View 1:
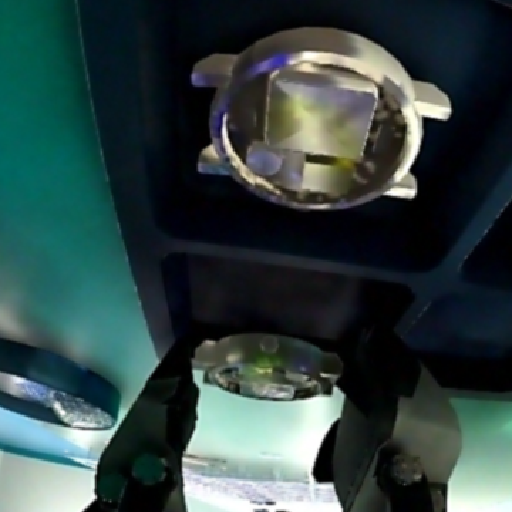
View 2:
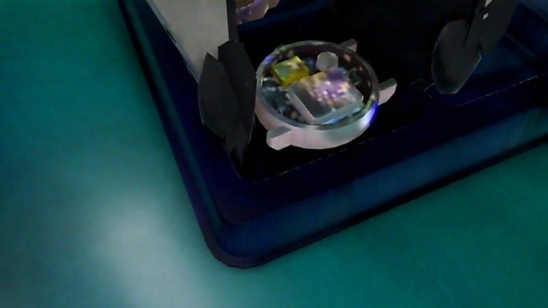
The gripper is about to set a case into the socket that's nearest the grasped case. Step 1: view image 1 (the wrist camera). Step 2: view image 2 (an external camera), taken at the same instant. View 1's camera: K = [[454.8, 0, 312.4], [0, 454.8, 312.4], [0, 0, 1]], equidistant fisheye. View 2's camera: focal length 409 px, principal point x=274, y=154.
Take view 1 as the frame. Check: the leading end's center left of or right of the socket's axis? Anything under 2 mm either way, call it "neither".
neither
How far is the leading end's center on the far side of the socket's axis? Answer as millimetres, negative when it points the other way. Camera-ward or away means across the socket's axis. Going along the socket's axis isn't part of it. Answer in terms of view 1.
13.8
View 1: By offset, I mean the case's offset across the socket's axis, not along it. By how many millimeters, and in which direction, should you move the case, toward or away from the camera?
13.8 mm toward the camera
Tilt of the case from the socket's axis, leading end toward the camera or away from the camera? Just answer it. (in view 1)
Toward
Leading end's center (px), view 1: x=270, y=354
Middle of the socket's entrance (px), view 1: x=277, y=328
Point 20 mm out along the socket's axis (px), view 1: x=271, y=395
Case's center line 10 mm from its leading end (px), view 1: x=267, y=385
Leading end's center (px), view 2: x=313, y=103
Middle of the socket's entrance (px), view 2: x=295, y=80
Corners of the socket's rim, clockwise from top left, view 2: x=179, y=50, x=332, y=5, x=431, y=115, x=243, y=187
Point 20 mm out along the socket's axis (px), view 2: x=297, y=29
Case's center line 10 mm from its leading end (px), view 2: x=316, y=80
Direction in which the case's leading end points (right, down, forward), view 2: [0.01, 0.57, 0.82]
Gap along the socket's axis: 2.3 mm
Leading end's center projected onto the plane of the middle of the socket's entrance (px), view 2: x=313, y=109
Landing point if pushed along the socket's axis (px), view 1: x=270, y=348
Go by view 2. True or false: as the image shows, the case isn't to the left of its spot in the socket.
True
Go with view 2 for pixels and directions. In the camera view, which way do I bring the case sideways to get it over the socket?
To the left
